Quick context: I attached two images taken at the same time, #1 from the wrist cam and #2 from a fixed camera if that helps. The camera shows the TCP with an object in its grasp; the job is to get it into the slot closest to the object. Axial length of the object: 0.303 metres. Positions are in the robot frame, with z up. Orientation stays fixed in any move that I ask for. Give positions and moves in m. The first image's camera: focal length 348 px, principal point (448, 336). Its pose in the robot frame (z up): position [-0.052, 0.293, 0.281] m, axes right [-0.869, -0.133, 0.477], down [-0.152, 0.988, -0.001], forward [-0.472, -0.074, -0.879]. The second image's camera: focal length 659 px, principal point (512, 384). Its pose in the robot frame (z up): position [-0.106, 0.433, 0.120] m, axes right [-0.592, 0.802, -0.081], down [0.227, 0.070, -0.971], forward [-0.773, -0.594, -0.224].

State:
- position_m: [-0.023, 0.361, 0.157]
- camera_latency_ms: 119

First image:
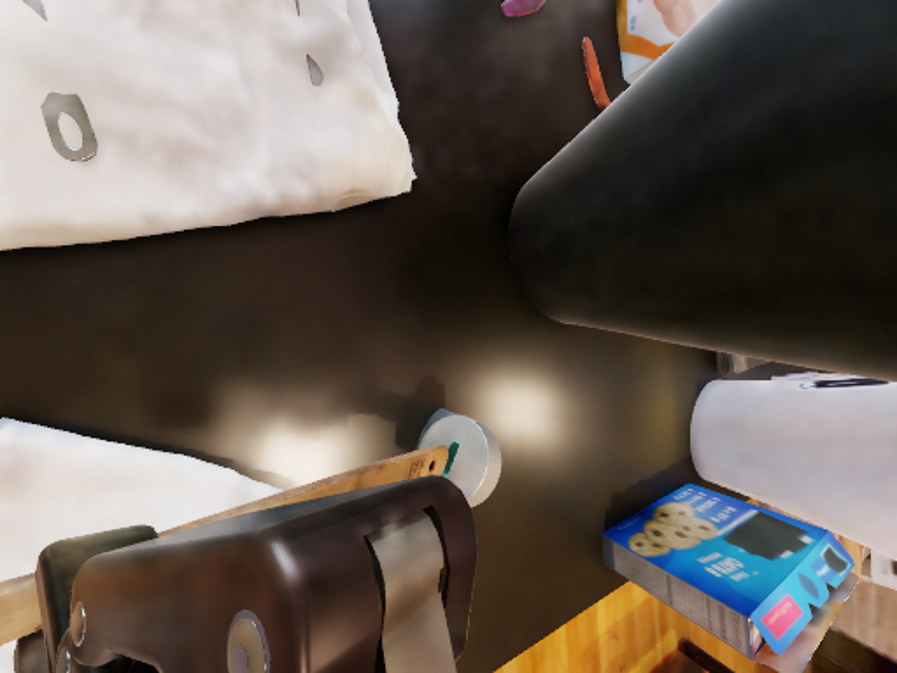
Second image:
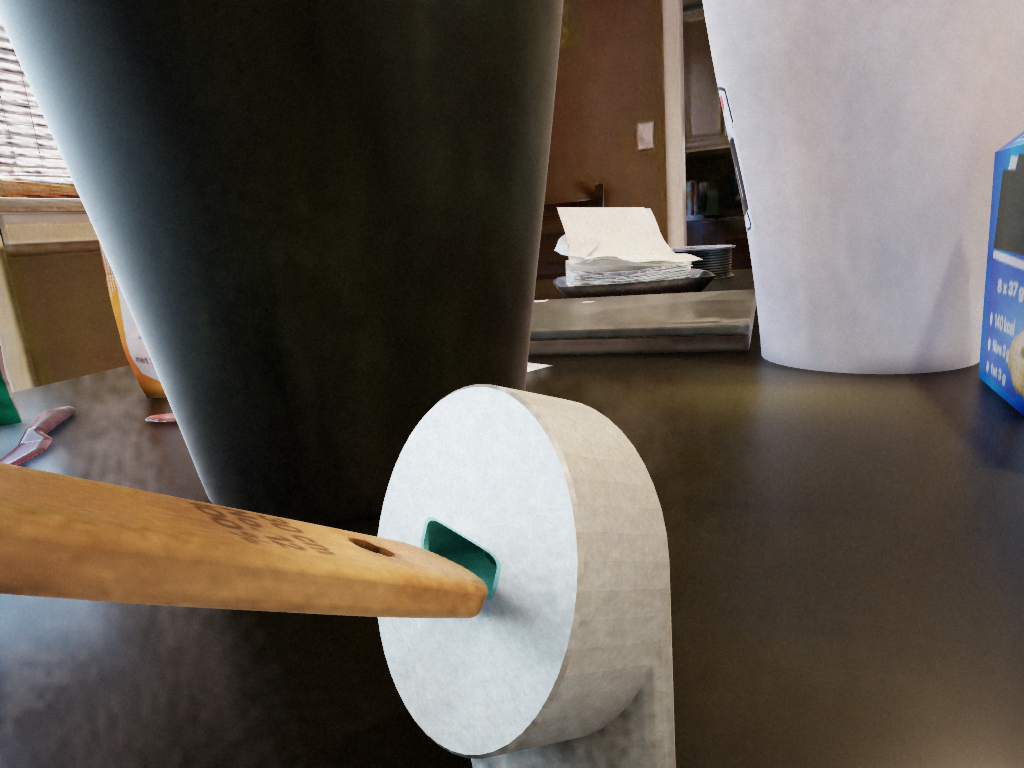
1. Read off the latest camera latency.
119 ms
